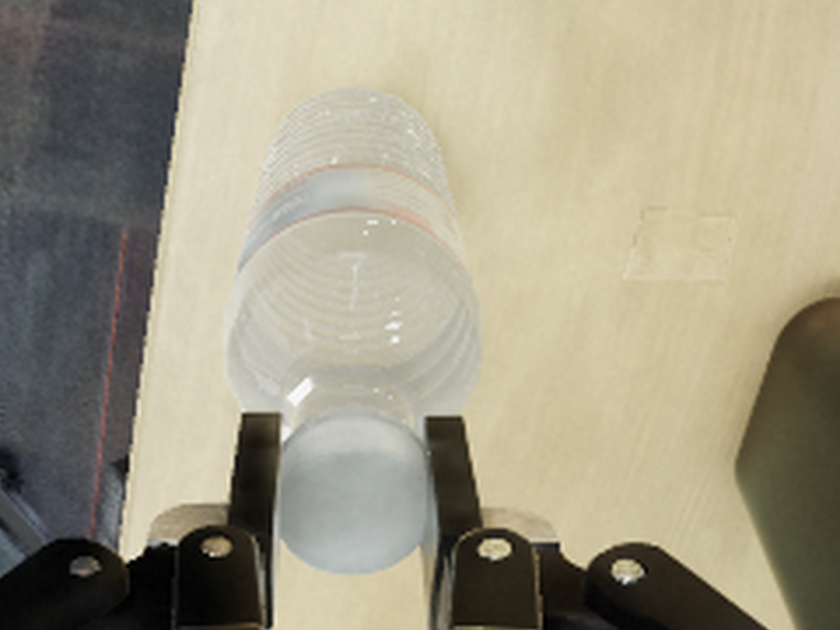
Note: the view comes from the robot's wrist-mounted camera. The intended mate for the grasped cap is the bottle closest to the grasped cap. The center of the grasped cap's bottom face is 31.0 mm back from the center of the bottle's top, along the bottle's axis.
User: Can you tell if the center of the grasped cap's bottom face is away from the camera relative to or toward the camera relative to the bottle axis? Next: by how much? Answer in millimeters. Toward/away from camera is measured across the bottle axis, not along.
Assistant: Toward, 10.9 mm
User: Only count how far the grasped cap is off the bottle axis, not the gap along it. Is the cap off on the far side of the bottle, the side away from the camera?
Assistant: No
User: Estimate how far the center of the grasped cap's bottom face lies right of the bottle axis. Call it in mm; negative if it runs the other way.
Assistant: 0.2
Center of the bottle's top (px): (351, 436)
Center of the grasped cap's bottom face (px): (352, 479)
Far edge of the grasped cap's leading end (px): (351, 545)
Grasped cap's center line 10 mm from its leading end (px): (352, 509)
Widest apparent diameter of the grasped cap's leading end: 164 px
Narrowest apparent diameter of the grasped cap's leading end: 136 px
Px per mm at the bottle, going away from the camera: 4.0
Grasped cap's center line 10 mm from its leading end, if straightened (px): (352, 512)
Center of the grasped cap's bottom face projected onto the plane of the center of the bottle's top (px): (353, 392)
